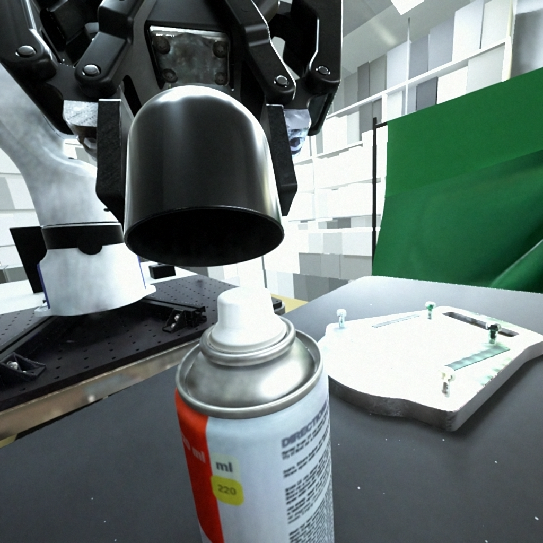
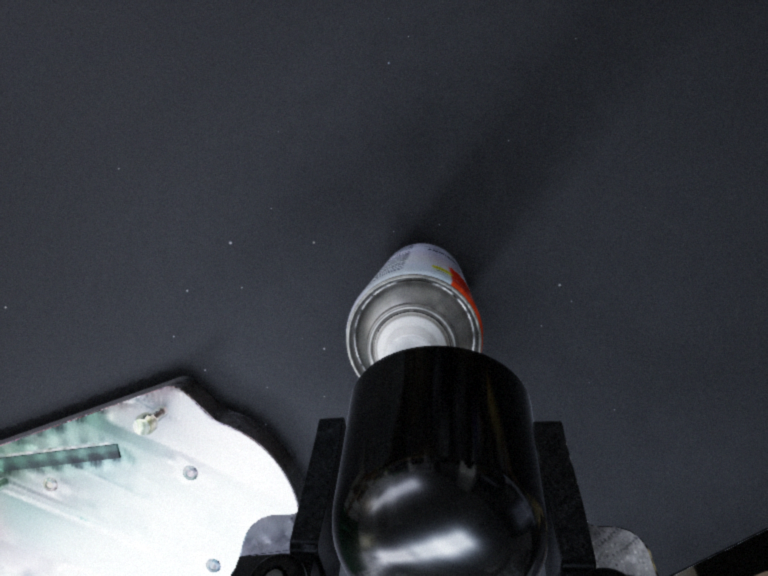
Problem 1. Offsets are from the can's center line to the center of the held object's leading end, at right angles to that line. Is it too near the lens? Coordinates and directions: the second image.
No
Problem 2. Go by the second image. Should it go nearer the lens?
Yes
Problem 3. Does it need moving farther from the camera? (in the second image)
No.
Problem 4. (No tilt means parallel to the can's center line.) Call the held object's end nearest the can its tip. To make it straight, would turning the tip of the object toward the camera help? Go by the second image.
No
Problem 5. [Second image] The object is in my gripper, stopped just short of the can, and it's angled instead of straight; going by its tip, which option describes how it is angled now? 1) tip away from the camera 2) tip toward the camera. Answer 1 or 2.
2
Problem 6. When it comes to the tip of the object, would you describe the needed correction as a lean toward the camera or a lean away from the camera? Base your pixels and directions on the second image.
Away
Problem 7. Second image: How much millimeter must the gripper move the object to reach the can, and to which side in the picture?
9.7 mm to the left
